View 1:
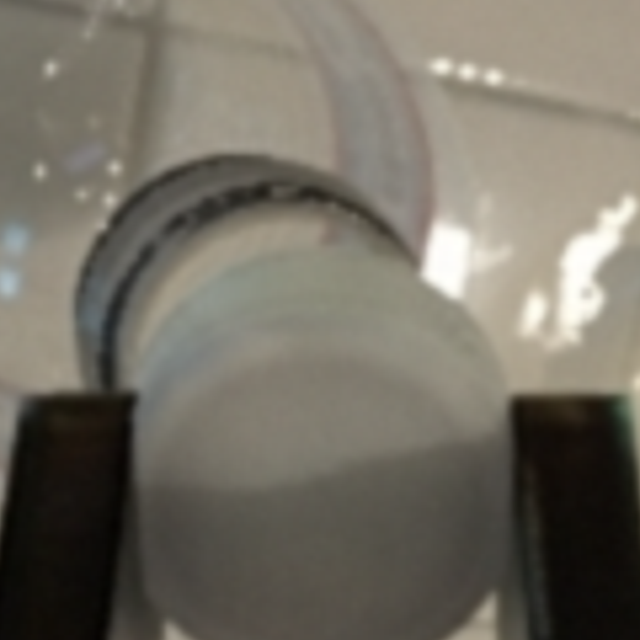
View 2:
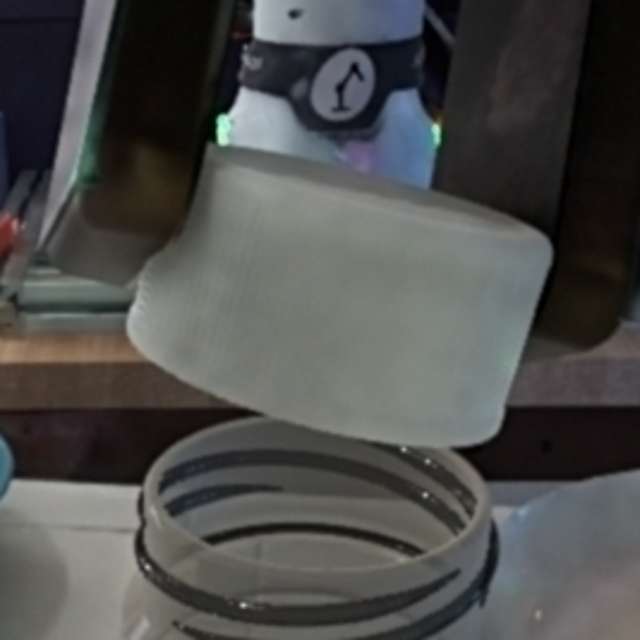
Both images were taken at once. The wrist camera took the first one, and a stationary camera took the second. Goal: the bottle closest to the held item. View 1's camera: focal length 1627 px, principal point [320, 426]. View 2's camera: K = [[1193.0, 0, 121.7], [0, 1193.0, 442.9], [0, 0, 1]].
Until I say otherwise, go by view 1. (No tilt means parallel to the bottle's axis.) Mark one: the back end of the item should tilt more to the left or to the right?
right

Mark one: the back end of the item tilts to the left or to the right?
left

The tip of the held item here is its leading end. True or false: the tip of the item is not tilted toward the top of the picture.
False

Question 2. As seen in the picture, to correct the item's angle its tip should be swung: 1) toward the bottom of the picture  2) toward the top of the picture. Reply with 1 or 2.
1

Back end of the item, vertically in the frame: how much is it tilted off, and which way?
5°, down

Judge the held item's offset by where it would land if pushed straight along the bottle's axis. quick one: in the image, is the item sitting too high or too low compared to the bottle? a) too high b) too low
b
